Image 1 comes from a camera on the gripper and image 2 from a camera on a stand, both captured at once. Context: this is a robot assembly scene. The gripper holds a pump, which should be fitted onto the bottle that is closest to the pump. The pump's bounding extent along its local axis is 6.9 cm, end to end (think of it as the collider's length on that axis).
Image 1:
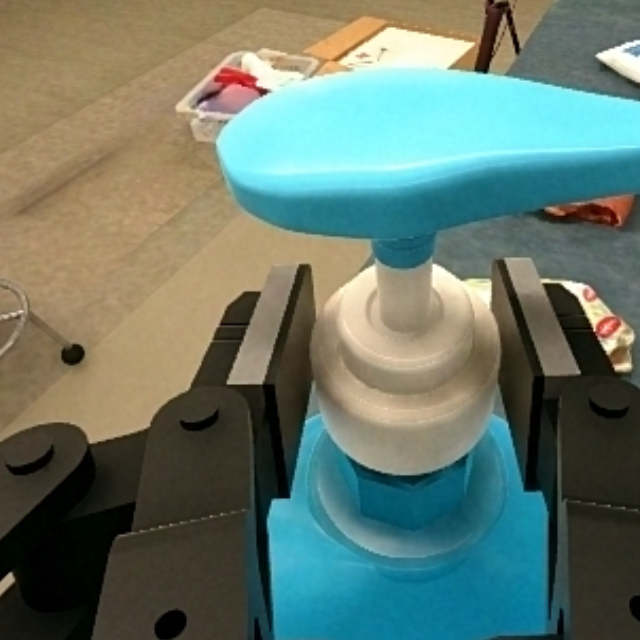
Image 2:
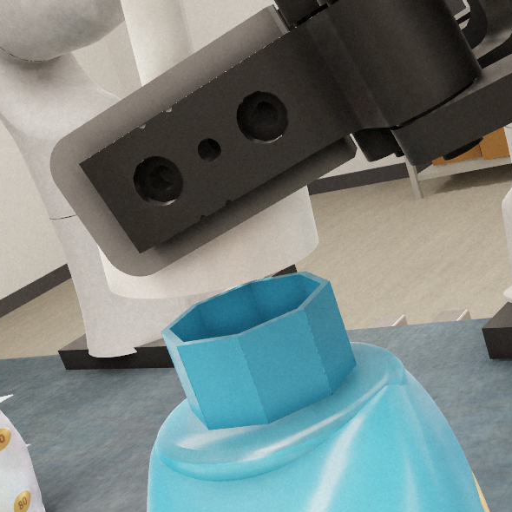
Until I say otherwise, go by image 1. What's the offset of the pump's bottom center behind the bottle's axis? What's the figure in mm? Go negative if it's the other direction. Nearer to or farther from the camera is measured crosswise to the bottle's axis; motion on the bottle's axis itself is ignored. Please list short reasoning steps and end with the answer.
Image 1: bottom at (406, 388), bottle at (406, 423)
Image 2: bottom at (214, 260), bottle at (244, 306)
Let g be the gap along the axis, d the offset away from image 1's camera, and s the offset to the right in image 1
s ≈ 0.3 mm
In image 1 it looks 6.8 mm out along the axis: 0.55 g + 0.83 d = 6.8
In image 2 it looks 8.8 mm out along the axis: 0.96 g + 0.07 d + 0.27 s = 8.8
Solving: g = 8.9 mm, d = 2.3 mm
Answer: 2.3
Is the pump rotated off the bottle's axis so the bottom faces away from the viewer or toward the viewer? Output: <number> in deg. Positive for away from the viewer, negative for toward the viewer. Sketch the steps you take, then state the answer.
Bottom at (406, 388)
50 mm back along its center line: (402, 213)
If it were straight, that would be at (401, 188)
The difference has a component of 23.2 px toward the viewer
At about 3.99 px/mm, that's 23.2 / 3.99 = 5.8 mm
Its top leans asin(5.8 / 50) = 7° that way, so its bottom points away from the viewer
Answer: 7
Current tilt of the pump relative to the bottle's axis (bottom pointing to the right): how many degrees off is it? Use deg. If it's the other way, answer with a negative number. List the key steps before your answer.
Bottom at (406, 388)
50 mm back along its center line: (402, 213)
If it were straight, that would be at (401, 188)
The difference has a component of 0.2 px to the right
At about 6.65 px/mm, that's 0.2 / 6.65 = 0.0 mm
Its top leans asin(0.0 / 50) = 0° that way
Answer: 0
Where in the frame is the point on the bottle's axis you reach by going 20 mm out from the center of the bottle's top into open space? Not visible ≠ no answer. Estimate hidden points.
(404, 362)
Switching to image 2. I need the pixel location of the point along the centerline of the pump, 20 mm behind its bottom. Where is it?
(185, 142)
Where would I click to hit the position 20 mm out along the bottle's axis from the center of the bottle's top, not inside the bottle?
(204, 194)
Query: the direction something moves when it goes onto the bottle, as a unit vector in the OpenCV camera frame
[0.30, 0.90, 0.33]
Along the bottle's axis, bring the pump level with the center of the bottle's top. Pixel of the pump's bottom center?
(232, 309)
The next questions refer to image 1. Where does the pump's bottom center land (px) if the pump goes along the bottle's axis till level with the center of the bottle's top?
(407, 413)
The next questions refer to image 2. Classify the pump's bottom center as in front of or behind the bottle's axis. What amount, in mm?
0.8 mm behind
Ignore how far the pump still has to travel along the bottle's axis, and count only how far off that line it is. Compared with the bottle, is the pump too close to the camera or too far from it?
Too far
